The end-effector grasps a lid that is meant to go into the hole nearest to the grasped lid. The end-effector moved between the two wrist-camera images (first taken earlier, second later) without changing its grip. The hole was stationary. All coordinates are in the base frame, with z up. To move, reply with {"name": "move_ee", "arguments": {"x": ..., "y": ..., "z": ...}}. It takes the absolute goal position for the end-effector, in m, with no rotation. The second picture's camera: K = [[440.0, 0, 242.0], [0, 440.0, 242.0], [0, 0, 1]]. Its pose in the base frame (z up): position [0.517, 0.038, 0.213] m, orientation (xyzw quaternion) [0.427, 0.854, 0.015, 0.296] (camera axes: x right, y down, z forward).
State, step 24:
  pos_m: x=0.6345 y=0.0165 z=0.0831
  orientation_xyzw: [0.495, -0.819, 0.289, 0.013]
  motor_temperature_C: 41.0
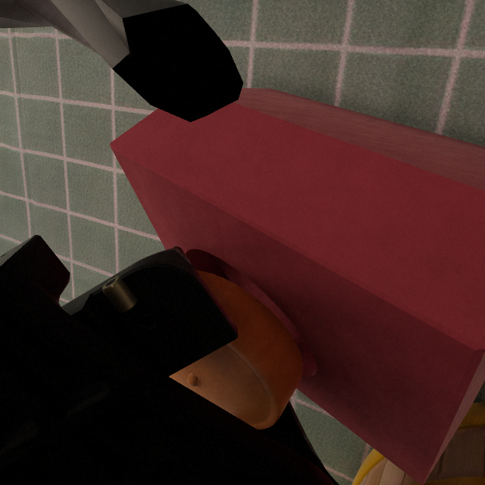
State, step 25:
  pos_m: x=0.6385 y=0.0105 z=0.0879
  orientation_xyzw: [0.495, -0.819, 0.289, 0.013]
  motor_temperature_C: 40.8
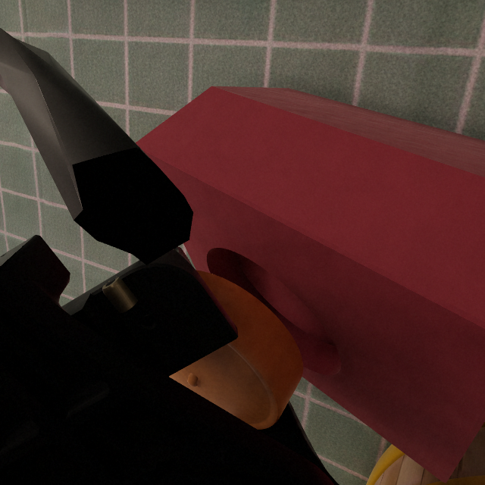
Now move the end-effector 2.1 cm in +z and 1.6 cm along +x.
{"name": "move_ee", "arguments": {"x": 0.6545, "y": 0.0105, "z": 0.1089}}
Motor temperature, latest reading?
40.8 C
